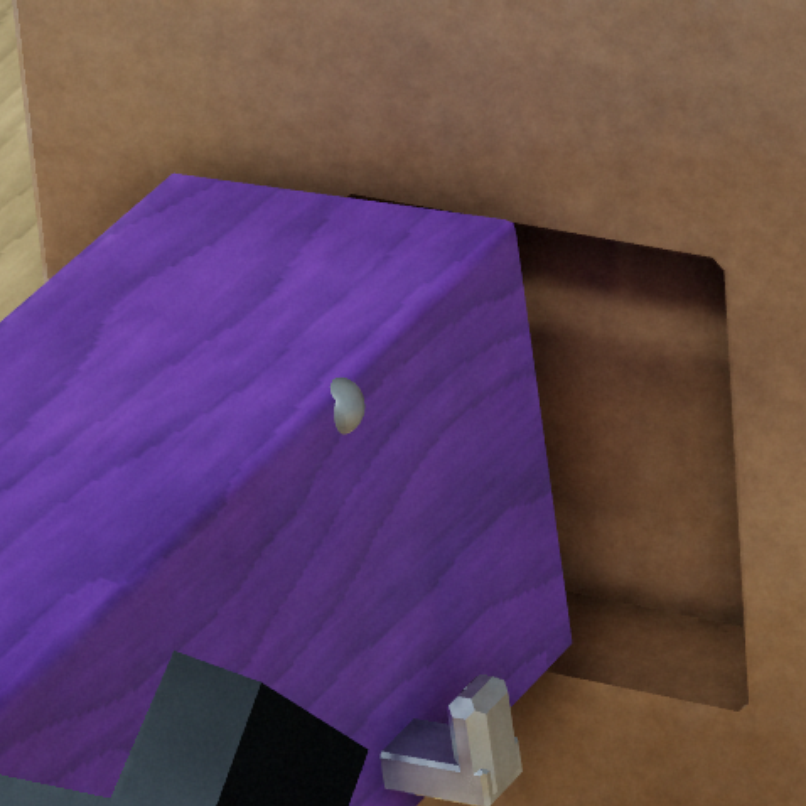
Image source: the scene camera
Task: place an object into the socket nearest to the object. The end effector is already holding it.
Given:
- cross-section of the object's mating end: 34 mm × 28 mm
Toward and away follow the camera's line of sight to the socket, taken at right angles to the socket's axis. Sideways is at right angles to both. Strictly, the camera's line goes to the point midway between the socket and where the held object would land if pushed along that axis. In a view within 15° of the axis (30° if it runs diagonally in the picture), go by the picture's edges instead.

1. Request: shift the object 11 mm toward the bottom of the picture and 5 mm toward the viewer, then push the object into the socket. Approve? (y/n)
No. Twist the object 3° clockwise, as seen from its rear end. Then make that move, and slide it straight in.
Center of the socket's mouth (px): (545, 454)
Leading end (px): (374, 407)
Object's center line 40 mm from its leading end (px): (73, 694)
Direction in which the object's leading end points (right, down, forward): [0.48, -0.49, 0.72]
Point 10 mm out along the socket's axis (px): (478, 519)
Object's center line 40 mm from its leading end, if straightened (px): (80, 679)
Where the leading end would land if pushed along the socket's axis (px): (405, 379)
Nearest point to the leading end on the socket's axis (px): (515, 483)
